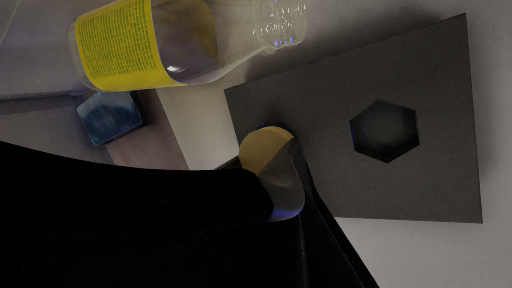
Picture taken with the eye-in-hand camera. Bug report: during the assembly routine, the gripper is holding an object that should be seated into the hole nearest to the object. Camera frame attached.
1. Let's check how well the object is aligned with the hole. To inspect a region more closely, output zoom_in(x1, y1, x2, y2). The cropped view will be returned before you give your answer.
zoom_in(230, 70, 340, 180)
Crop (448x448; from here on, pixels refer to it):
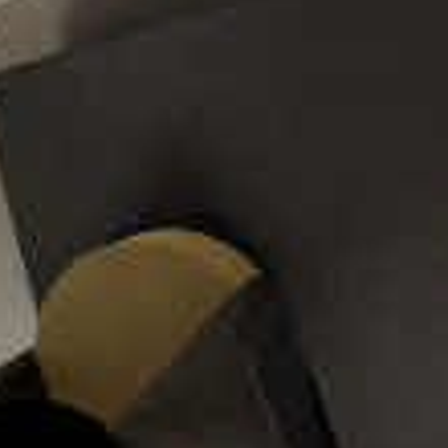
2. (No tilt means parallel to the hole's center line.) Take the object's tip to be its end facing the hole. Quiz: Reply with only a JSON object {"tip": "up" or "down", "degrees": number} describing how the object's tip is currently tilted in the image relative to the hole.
{"tip": "down", "degrees": 7}
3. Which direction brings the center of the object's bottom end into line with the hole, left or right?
Left
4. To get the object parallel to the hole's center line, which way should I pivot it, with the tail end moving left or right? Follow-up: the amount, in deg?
Left, 7 degrees
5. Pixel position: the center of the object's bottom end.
[174, 340]
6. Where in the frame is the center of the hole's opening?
[181, 311]
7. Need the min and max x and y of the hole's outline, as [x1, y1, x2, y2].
[88, 205, 285, 410]
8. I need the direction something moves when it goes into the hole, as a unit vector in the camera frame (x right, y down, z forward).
[0.47, -0.28, 0.84]
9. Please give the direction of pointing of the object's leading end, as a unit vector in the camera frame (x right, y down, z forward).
[0.36, -0.18, 0.91]
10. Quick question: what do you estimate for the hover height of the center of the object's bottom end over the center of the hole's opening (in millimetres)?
12.3 mm
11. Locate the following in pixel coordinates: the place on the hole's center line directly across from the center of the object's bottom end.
[147, 335]
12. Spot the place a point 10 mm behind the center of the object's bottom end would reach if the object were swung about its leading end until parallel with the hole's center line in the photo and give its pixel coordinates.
[143, 363]
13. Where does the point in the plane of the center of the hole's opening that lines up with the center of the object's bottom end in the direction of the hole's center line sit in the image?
[207, 315]
